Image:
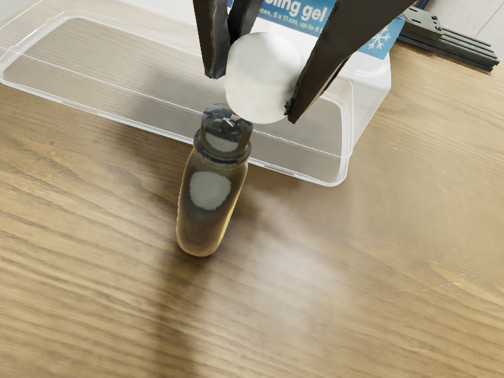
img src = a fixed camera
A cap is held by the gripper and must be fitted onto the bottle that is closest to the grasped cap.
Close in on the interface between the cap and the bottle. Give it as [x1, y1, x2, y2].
[130, 0, 310, 180]
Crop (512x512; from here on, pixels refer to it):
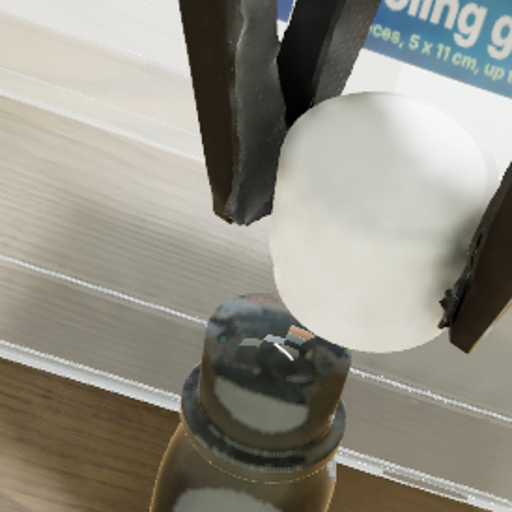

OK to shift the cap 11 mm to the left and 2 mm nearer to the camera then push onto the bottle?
Not yet. Tilt the cap's top 5 degrees to the right and 9 degrees further from the camera, pivoting on its lower end. Then make that move, and slide it straight on.
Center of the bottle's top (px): [280, 342]
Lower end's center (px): [369, 277]
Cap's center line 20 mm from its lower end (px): [391, 167]
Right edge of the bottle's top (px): [351, 363]
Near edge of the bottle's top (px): [264, 394]
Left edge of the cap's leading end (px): [275, 255]
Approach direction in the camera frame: [-0.23, 0.56, 0.80]
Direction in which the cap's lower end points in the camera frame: [-0.12, 0.45, 0.88]
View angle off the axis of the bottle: 48 degrees
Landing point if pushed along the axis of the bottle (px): [345, 353]
